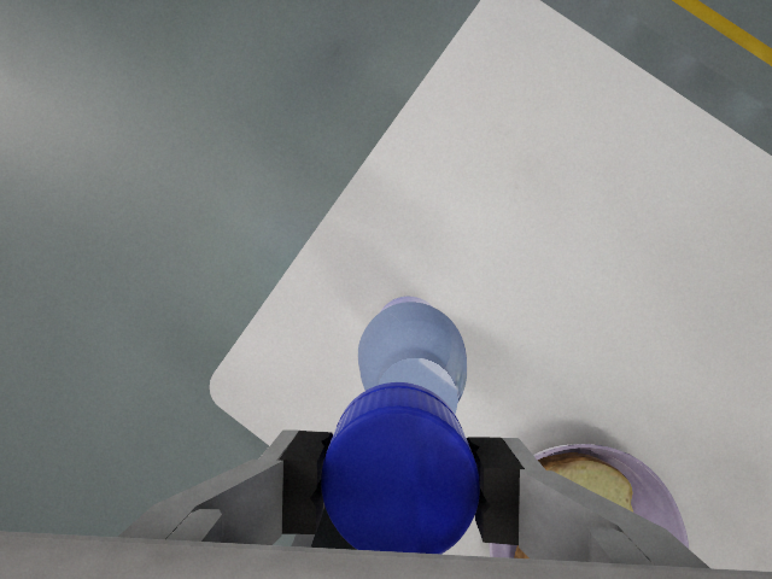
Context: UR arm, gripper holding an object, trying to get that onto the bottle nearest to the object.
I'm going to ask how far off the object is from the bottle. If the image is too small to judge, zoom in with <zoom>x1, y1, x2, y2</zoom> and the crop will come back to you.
<zoom>240, 309, 510, 579</zoom>
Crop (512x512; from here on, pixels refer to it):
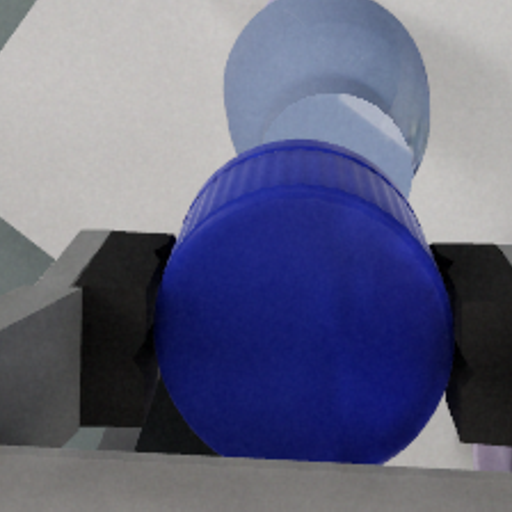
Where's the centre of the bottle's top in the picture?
[335, 168]
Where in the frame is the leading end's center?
[300, 261]
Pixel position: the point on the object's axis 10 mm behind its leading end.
[300, 299]
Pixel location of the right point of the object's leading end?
[425, 255]
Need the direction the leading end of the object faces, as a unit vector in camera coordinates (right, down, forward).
[0.05, 0.01, 1.00]
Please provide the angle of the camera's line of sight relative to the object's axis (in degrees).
29
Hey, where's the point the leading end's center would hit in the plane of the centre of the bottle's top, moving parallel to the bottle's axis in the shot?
[301, 177]
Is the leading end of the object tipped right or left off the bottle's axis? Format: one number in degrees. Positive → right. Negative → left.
0
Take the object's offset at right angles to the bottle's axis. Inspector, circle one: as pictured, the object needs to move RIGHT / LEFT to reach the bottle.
Right
